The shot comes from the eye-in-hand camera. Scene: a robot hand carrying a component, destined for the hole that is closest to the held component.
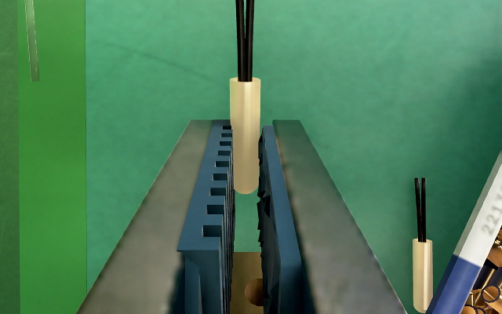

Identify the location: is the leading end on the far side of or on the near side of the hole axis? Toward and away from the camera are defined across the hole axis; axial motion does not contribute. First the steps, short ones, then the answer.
Leading end at (245, 189), hole at (261, 291)
Gap along the axis ≈ 20.3 mm
Pushed straight in, it lands at (244, 260)
Its miss has a component of 30.4 px to the far side
Scale that way ≈ 3.41 px/mm
Offset = 30.4 / 3.41 = 8.9 mm
=> Far side
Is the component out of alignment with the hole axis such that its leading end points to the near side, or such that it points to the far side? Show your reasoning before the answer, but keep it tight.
If it were straight, the component would be seen about 56° from end-on
It's seen about 62° from end-on
Its tail end leans 62 - 56 = 6° to the far side, so its leading end points to the near side
=> Near side
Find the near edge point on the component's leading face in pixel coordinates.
(244, 196)
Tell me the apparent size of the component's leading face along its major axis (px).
27 px
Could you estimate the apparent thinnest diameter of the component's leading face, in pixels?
12 px
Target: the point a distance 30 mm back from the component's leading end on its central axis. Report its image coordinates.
(245, 40)
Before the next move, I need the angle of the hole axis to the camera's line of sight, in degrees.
40 deg
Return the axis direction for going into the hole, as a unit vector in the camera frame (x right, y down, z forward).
[-0.02, 0.88, 0.47]
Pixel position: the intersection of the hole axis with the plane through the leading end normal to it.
(264, 216)
